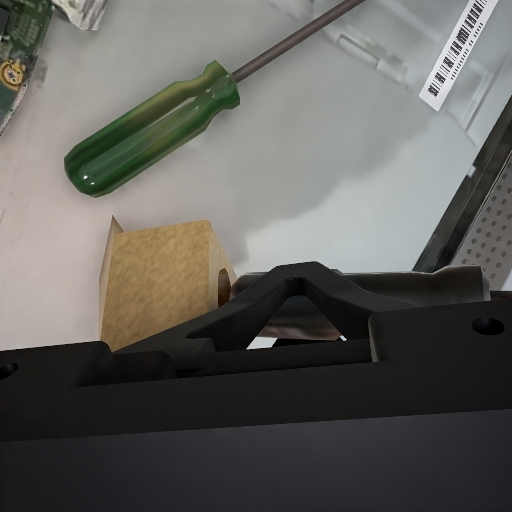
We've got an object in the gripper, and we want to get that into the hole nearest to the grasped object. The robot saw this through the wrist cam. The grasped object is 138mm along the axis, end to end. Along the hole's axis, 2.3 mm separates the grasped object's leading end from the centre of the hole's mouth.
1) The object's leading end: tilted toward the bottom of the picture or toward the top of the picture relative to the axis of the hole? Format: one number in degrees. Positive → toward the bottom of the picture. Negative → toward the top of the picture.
-6

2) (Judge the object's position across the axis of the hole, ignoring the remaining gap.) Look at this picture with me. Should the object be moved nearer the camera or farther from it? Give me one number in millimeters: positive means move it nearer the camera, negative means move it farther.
+4.2 mm

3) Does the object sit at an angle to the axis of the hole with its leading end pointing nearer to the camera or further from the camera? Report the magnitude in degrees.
further, 11 degrees

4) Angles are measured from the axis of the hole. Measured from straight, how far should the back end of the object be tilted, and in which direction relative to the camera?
11°, away from the camera

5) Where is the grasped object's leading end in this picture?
(236,303)

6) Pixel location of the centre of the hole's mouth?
(226,305)

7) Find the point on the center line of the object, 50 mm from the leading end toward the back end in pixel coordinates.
(391,302)

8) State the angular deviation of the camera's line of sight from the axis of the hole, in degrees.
78 degrees

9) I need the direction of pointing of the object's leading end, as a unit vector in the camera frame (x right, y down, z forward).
[-0.94, 0.04, 0.34]

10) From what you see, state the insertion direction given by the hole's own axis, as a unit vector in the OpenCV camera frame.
[-0.98, 0.14, 0.14]

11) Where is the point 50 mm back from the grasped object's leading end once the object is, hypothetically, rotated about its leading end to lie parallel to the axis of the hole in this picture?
(388,283)

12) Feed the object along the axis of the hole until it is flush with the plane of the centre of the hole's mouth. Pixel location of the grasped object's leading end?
(229,304)
